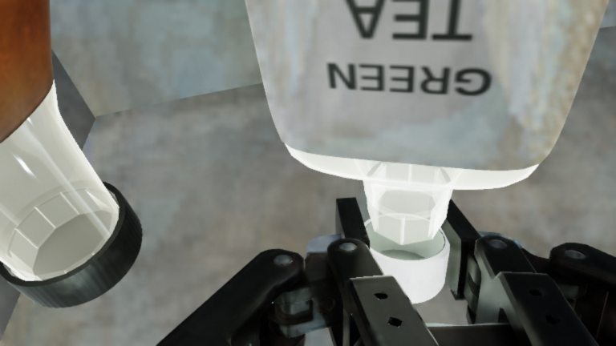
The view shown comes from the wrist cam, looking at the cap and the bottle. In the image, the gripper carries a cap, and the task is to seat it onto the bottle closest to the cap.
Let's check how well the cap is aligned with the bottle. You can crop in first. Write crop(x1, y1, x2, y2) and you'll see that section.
crop(340, 140, 510, 310)
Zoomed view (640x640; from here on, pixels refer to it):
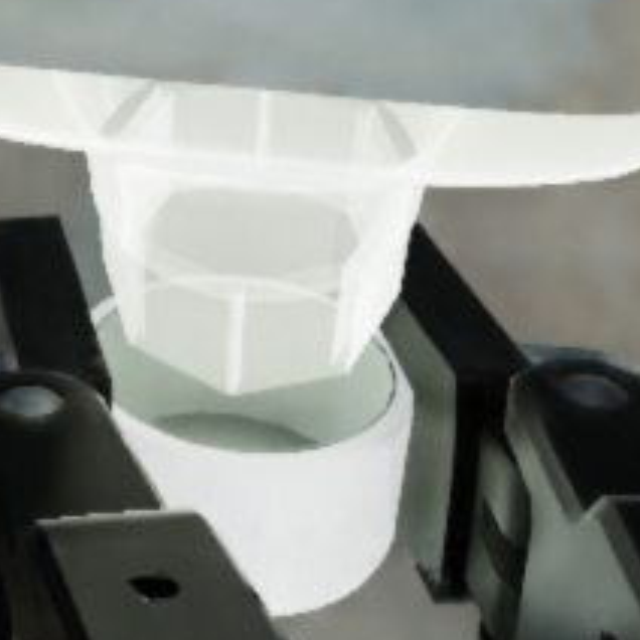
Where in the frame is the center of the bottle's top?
[247, 274]
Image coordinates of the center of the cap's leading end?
[239, 361]
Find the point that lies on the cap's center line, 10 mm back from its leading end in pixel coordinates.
[230, 452]
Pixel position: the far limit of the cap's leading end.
[242, 275]
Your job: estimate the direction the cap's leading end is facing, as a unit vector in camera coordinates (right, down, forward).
[-0.01, -0.90, -0.43]
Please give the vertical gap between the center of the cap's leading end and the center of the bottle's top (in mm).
9 mm
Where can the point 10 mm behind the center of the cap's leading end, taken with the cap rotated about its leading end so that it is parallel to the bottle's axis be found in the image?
[235, 421]
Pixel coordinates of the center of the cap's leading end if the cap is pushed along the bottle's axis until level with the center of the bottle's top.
[243, 300]
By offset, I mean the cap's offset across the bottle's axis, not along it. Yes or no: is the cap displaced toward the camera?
Yes
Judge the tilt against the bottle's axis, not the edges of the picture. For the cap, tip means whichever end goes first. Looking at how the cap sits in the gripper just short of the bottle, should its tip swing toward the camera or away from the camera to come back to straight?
Its tip should swing 22.5° toward the camera.
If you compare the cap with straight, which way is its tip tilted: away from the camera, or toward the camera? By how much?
Away from the camera, 22.5 degrees
